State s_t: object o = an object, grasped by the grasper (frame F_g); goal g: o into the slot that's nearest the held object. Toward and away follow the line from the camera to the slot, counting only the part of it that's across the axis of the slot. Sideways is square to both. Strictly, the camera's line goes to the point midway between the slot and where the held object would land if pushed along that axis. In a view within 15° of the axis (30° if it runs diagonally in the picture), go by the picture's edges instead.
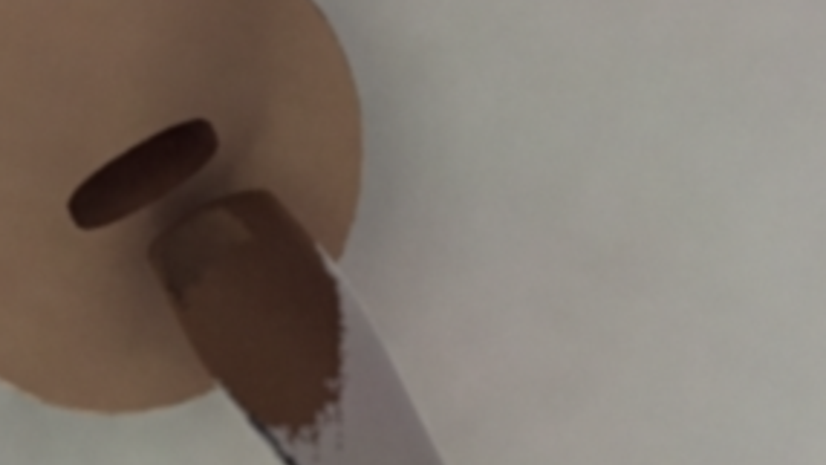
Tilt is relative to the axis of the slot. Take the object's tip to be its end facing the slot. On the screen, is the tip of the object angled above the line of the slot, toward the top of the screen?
Yes

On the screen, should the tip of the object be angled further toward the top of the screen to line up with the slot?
No

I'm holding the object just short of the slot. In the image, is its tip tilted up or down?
Up

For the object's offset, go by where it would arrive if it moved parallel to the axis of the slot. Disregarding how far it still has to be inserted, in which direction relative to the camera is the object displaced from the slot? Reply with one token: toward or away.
away

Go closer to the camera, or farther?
Closer.

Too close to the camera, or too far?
Too far.

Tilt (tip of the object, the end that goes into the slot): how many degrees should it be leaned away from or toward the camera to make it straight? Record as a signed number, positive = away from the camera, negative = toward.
-9°

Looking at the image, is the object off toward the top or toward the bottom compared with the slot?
It's off toward the bottom of the image.

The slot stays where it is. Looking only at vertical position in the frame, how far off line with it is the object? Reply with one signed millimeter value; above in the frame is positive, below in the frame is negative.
-2 mm
